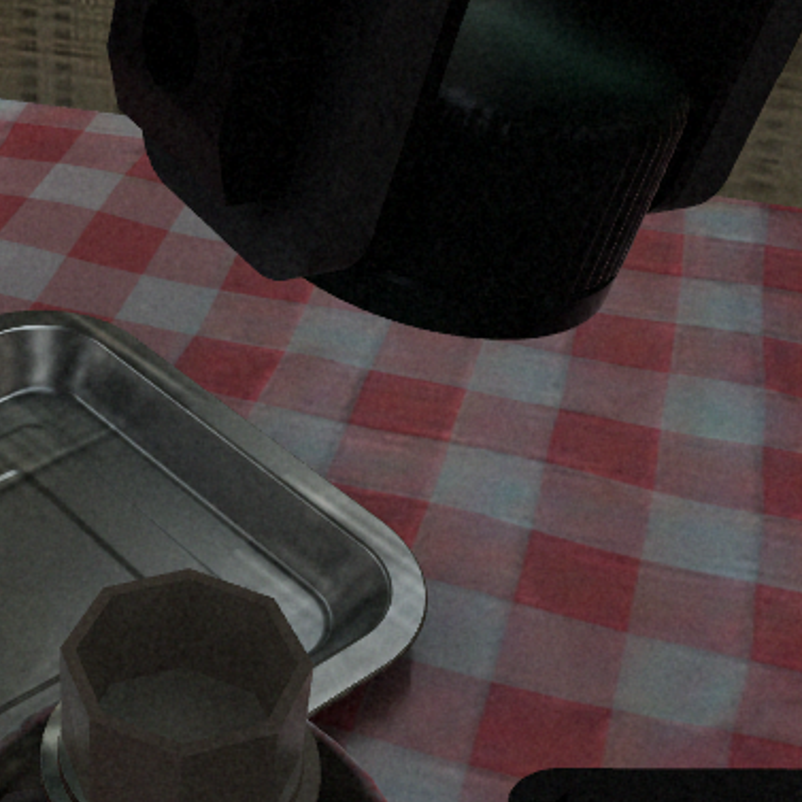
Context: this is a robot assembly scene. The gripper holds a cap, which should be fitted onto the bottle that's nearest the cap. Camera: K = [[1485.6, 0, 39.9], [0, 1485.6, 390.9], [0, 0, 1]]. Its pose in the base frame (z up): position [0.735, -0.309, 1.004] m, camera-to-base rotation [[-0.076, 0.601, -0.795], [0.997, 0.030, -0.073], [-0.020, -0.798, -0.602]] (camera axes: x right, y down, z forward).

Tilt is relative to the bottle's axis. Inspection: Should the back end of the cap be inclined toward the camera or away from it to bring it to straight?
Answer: The back end should be inclined 2.4° toward the camera.
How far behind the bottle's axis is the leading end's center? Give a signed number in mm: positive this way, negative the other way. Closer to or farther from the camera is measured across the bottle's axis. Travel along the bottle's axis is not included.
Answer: +6.2
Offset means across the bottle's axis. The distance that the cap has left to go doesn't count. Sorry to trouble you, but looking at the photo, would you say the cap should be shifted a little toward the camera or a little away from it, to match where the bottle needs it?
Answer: toward
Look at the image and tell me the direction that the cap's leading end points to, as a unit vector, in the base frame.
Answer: [0.02, -0.17, -0.98]
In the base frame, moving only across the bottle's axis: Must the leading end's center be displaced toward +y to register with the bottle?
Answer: No
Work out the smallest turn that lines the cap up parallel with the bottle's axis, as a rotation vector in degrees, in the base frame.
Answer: [10, 1, 0]
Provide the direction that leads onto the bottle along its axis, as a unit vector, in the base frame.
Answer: [0.00, 0.00, -1.00]
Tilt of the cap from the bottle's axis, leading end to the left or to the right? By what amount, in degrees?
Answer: Left, 9.8°
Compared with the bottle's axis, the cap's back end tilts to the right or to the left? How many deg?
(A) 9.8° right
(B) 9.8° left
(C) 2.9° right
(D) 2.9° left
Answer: A
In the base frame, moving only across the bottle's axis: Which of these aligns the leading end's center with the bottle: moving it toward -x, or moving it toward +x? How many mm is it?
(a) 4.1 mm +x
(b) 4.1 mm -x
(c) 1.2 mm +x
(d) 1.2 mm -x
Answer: a
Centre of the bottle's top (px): [185, 655]
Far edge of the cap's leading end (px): [419, 154]
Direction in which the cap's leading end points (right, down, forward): [-0.15, 0.79, 0.59]
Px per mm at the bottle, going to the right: 10.3
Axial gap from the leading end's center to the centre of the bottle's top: 45.5 mm
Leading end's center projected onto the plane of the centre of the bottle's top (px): [359, 632]
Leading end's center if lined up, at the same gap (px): [207, 257]
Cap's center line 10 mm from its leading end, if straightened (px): [439, 121]
